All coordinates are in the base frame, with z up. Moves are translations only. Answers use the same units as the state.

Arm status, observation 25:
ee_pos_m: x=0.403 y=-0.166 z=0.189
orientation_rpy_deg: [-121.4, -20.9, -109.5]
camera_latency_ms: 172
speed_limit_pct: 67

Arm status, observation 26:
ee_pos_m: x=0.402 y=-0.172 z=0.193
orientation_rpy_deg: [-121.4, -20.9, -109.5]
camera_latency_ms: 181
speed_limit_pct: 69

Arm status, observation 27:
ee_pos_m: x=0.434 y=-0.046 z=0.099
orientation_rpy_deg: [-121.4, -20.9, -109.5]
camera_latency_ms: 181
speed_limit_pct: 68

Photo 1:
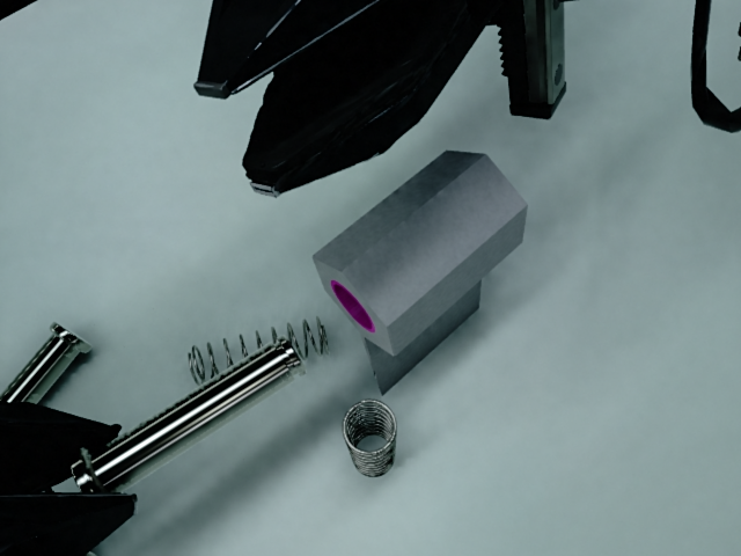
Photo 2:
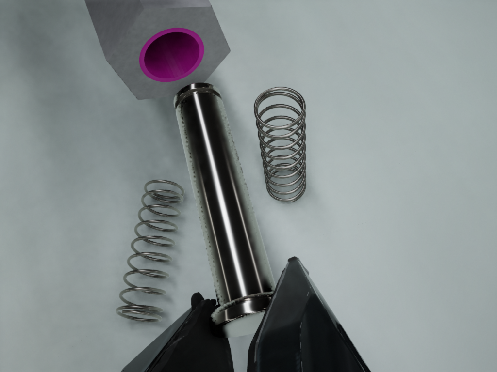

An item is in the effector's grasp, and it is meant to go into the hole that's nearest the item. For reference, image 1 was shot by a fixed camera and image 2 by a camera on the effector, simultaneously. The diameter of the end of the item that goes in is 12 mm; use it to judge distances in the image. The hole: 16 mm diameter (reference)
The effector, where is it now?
x=0.434 y=-0.046 z=0.099
